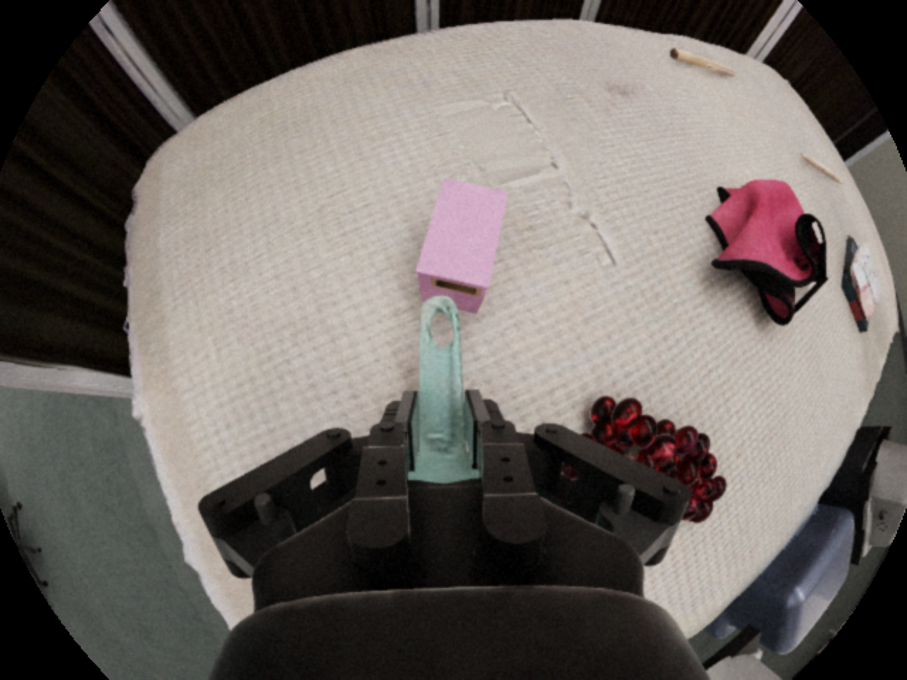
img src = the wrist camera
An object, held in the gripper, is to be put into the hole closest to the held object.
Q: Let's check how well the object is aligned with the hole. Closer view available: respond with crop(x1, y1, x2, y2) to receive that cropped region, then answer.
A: crop(320, 220, 570, 470)
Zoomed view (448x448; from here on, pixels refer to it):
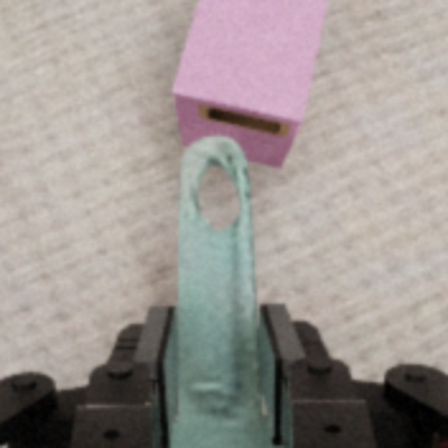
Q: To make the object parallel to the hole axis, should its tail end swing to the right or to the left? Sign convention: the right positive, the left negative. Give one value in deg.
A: -14.6
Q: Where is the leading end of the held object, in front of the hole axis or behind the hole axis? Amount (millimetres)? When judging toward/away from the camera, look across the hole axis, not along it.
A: Unclear from this view: probably between 8.0 mm in front and 3.0 mm behind. I'd look again from closer, or from another side.
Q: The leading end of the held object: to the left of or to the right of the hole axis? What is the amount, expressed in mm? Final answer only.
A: left, 6.8 mm
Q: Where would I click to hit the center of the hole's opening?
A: [243, 120]
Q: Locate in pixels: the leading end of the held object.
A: [214, 138]
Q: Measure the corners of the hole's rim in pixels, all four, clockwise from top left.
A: [207, 106], [281, 123], [277, 134], [207, 118]
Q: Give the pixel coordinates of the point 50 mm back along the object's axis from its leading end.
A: [218, 318]
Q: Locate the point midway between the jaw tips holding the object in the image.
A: [218, 349]
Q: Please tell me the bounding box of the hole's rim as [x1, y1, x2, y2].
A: [207, 106, 281, 134]
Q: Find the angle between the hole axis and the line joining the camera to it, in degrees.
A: 71.4 degrees
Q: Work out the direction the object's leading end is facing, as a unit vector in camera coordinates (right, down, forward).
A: [-0.03, -0.99, 0.15]
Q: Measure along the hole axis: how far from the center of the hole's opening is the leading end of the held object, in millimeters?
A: 8.3 mm
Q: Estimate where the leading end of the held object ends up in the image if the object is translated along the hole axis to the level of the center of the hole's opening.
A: [221, 111]
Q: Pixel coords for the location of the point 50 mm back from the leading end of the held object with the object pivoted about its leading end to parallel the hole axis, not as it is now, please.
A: [171, 313]
